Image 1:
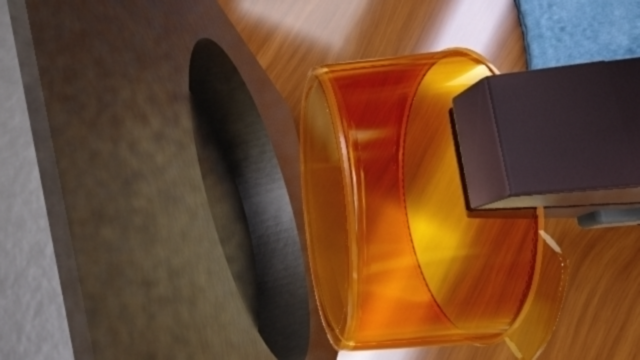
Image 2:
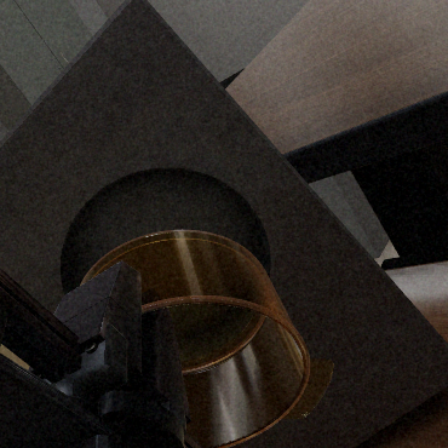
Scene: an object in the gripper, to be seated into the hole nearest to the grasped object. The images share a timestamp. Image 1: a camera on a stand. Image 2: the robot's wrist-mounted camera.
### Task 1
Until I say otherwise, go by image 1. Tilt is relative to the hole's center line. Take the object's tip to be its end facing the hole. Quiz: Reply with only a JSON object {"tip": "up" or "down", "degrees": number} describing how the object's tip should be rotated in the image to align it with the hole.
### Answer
{"tip": "down", "degrees": 11}
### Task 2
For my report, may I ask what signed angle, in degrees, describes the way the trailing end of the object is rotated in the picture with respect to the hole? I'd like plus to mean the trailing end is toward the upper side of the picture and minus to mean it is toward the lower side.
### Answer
-11°
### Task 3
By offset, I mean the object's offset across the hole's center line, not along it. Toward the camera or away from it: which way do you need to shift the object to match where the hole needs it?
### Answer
Toward
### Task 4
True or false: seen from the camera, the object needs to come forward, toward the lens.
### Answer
True
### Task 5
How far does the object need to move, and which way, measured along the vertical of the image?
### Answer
6.4 mm toward the top
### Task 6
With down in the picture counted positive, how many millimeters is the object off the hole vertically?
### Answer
6.4 mm
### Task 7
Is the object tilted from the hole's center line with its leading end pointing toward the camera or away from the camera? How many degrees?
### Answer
toward, 14 deg
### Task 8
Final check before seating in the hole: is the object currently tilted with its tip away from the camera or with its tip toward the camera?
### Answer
It is tilted with its tip 14° toward the camera.
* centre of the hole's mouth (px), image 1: (262, 199)
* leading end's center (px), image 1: (318, 207)
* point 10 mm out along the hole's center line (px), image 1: (298, 188)
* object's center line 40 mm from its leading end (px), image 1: (450, 195)
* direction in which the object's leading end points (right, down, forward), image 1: [-0.98, 0.08, -0.16]
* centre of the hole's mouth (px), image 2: (164, 272)
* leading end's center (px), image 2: (172, 308)
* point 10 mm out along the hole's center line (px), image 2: (166, 282)
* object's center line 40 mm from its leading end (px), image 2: (186, 388)
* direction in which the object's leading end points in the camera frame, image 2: [-0.05, -0.66, 0.75]
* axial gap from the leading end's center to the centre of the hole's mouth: 13.0 mm
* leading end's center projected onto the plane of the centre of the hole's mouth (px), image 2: (169, 294)
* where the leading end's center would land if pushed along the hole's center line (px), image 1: (274, 219)
